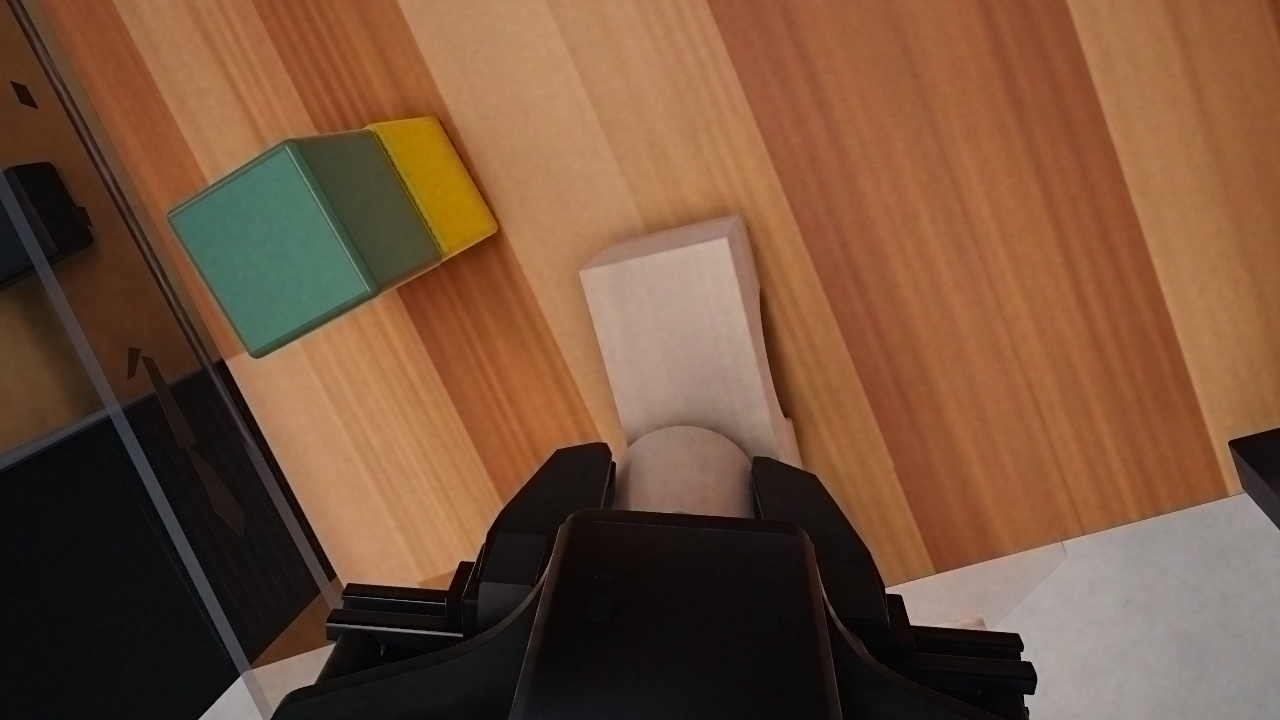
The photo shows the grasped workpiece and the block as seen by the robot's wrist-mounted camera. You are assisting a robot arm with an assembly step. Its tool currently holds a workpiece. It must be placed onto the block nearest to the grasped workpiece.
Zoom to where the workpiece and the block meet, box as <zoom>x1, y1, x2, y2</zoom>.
<zoom>320, 20, 1020, 720</zoom>
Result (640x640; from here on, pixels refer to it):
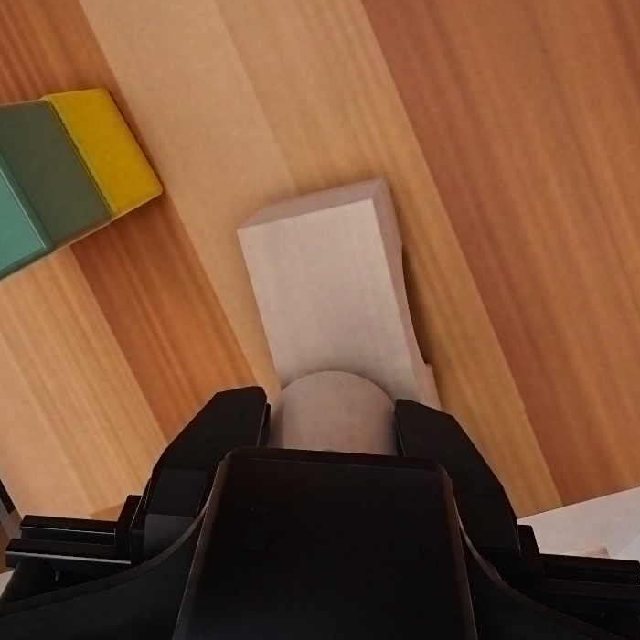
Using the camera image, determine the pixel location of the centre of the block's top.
[339, 354]
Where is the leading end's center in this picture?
[333, 429]
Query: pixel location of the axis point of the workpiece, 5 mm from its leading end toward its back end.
[332, 442]
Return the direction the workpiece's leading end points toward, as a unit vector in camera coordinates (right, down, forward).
[0.07, -0.40, 0.92]
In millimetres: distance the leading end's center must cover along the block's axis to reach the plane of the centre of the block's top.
4 mm
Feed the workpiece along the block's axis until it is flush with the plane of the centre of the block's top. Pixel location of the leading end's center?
[335, 422]
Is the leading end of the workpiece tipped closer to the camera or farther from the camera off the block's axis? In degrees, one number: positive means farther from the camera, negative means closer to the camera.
-3
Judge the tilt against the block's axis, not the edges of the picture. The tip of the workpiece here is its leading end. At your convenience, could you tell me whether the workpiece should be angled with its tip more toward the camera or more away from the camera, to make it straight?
Away
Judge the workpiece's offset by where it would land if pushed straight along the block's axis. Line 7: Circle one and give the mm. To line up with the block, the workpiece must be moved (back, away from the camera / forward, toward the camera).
Forward, toward the camera, 15 mm
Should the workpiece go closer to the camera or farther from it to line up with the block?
Closer
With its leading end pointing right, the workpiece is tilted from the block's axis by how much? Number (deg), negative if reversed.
-9
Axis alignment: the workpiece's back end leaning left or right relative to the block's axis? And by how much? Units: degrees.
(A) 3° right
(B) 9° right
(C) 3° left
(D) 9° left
B
